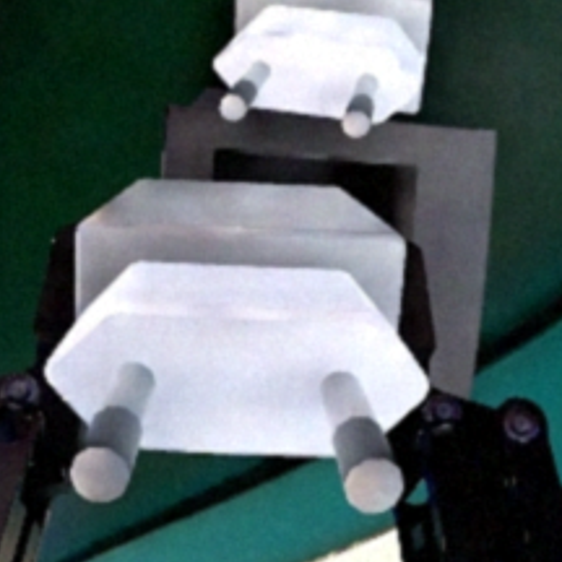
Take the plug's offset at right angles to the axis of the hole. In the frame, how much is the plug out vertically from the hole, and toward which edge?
4 mm, toward the bottom edge
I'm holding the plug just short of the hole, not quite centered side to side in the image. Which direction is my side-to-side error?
Leftward.
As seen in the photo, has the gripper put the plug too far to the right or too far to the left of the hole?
It has put it too far to the left.
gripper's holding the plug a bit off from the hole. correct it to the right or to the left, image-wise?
to the right
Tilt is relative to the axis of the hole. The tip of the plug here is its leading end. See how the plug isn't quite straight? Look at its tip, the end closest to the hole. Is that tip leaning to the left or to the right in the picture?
Right
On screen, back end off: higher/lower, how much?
Lower, 5°
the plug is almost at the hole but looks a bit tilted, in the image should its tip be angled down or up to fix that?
its tip should be angled down.
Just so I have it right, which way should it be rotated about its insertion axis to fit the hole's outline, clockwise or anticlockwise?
Clockwise
